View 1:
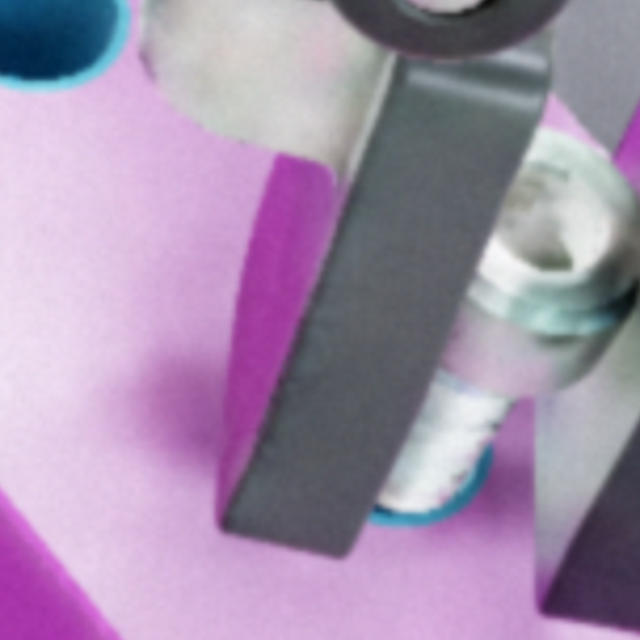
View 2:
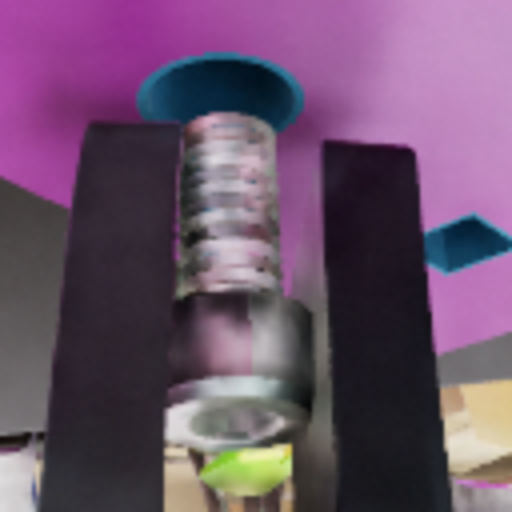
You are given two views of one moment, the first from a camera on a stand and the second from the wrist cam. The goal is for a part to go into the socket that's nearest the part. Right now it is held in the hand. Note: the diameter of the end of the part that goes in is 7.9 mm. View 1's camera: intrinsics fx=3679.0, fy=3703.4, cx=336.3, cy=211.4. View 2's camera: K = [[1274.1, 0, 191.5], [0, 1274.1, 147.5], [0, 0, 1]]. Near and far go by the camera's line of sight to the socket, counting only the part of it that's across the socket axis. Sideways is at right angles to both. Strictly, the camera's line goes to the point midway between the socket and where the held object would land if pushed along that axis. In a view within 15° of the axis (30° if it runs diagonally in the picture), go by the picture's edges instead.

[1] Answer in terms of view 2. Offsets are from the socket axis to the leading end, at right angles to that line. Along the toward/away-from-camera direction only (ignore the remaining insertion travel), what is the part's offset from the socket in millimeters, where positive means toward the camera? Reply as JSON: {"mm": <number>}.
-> {"mm": -2.7}
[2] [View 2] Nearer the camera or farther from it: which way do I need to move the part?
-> Nearer the camera.
